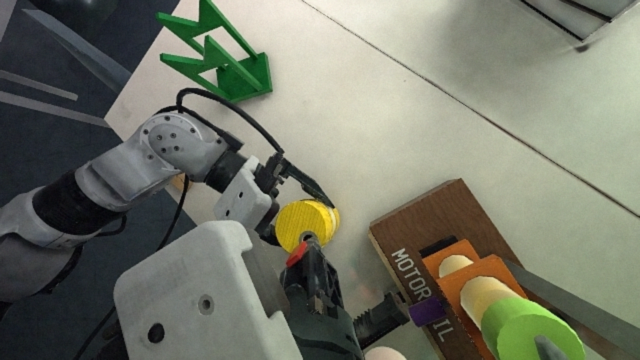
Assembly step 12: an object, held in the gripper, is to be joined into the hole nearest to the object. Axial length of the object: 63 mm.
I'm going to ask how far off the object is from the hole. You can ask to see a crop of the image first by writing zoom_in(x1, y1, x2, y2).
zoom_in(260, 200, 360, 300)
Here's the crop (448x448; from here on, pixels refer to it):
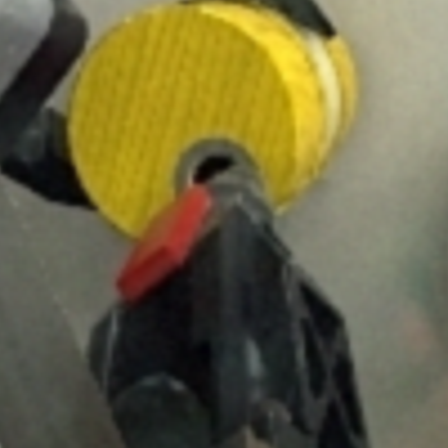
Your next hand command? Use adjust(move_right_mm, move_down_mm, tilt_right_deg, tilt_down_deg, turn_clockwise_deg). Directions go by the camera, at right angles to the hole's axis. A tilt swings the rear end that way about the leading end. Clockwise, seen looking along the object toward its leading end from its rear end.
adjust(-7.8, 1.3, -7, -10, 0)
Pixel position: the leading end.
(244, 183)
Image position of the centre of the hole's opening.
(217, 184)
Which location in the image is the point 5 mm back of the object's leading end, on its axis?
(241, 191)
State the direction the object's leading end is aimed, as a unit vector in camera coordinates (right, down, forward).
[0.12, -0.12, 0.99]
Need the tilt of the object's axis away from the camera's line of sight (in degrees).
24°
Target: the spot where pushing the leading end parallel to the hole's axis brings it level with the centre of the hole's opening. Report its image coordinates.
(248, 180)
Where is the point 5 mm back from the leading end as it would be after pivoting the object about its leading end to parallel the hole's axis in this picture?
(239, 187)
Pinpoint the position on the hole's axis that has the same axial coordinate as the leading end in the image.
(213, 186)
